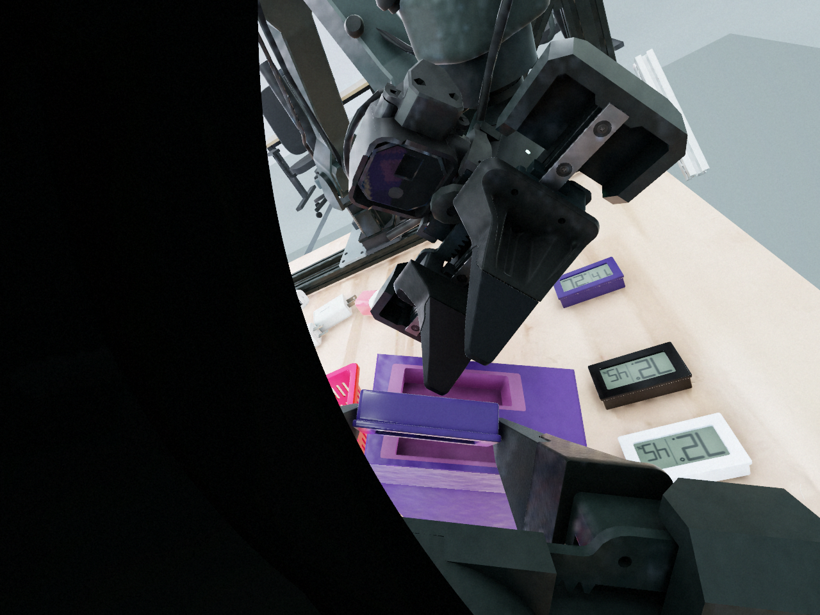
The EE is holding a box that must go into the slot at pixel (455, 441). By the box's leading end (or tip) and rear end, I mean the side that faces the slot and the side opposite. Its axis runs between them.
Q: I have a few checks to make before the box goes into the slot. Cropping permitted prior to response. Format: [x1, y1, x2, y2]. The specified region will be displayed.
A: [230, 230, 590, 590]
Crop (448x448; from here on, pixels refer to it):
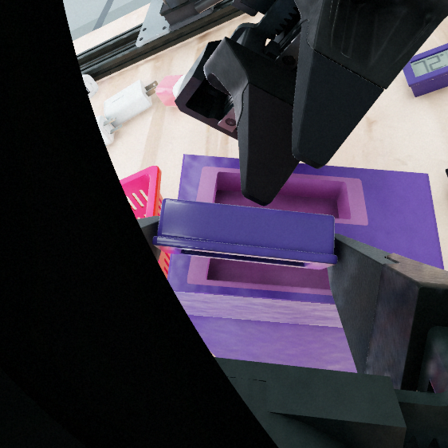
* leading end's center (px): x=243, y=240
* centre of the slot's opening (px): x=280, y=263
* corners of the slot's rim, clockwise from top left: x=209, y=236, x=353, y=248, x=356, y=291, x=205, y=279
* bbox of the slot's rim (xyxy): [205, 236, 356, 291]
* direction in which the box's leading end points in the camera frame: [0.01, 0.36, 0.93]
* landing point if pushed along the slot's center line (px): x=239, y=260
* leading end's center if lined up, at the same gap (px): x=289, y=243
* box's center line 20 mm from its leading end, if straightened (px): x=247, y=220
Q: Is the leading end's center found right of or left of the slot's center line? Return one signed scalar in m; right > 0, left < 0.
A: -0.016
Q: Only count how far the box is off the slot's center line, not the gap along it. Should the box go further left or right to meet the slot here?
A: right
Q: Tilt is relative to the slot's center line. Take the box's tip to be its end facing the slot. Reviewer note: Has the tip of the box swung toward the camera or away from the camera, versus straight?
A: The tip has swung 14° away from the camera.
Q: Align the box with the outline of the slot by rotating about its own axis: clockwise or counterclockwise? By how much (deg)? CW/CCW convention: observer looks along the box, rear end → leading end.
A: 2 degrees counterclockwise
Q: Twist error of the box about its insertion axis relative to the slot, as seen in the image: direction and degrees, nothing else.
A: clockwise 2°
